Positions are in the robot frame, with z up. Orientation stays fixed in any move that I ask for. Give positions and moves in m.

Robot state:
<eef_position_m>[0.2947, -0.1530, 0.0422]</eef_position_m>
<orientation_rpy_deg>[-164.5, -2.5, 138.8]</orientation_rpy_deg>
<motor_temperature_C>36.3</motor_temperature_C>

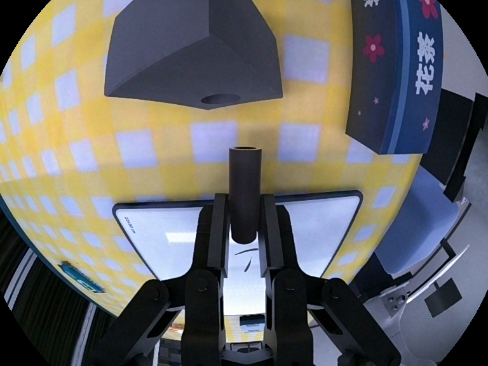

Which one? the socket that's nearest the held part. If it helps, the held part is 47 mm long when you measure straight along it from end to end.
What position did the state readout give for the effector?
[0.2947, -0.1530, 0.0422]
